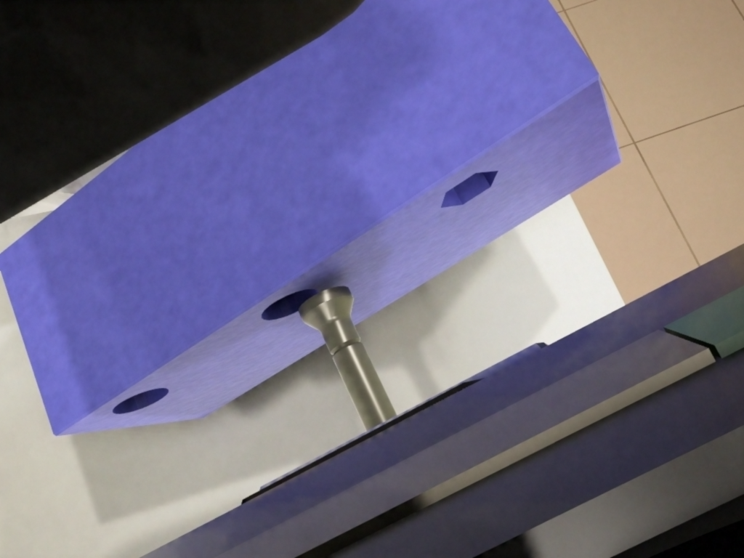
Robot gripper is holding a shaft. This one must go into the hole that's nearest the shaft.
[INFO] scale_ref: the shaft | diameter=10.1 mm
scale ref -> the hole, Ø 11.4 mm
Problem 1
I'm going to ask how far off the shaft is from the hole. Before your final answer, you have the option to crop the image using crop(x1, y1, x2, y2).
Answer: crop(220, 200, 450, 430)
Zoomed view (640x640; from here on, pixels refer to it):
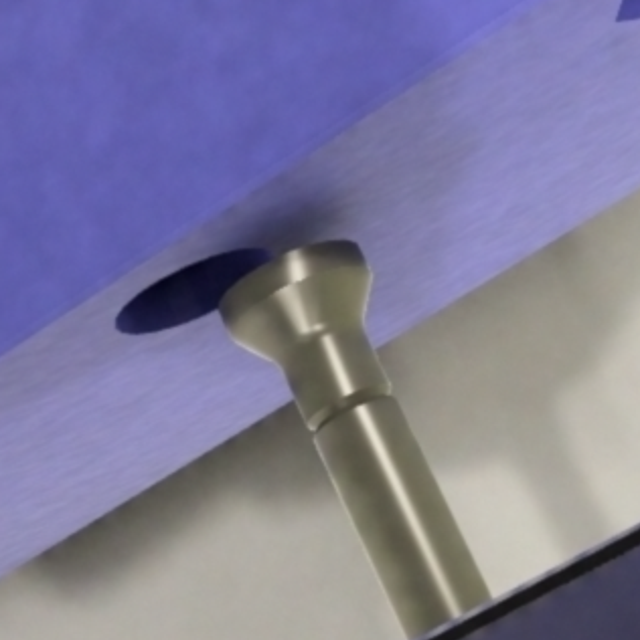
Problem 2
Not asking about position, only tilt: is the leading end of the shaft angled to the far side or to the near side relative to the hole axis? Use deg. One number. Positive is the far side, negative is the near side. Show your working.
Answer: If it were straight, the shaft would be seen about 73° from end-on
It's seen about 71° from end-on
Its tail end leans 73 - 71 = 2° to the near side, so its leading end points to the far side
Final answer: 2
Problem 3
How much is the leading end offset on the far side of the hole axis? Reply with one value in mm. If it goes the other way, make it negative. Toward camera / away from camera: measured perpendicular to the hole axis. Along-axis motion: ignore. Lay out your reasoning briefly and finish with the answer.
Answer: Leading end at (286, 273), hole at (195, 292)
Gap along the axis ≈ 1.7 mm
Pushed straight in, it lands at (275, 250)
Its miss has a component of 3.7 px to the near side
Scale that way ≈ 4.65 px/mm
Offset = 3.7 / 4.65 = 0.8 mm
Final answer: -0.8
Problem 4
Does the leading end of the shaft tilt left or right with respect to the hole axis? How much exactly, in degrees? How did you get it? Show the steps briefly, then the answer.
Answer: Leading end at (286, 273)
20 mm back along its center line: (415, 546)
If it were straight, that would be at (418, 547)
The difference has a component of 2.2 px left
At about 16.02 px/mm, that's 2.2 / 16.02 = 0.1 mm
Its tail end leans asin(0.1 / 20) = 0° that way
Final answer: 0 deg
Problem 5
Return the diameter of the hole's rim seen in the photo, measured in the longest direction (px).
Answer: 173 px
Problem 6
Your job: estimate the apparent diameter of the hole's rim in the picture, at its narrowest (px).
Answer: 53 px
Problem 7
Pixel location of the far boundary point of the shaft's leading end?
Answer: (295, 295)
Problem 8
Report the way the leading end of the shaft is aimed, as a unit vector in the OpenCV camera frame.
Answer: [-0.43, -0.85, 0.32]
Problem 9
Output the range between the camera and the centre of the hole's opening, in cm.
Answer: 12.8 cm
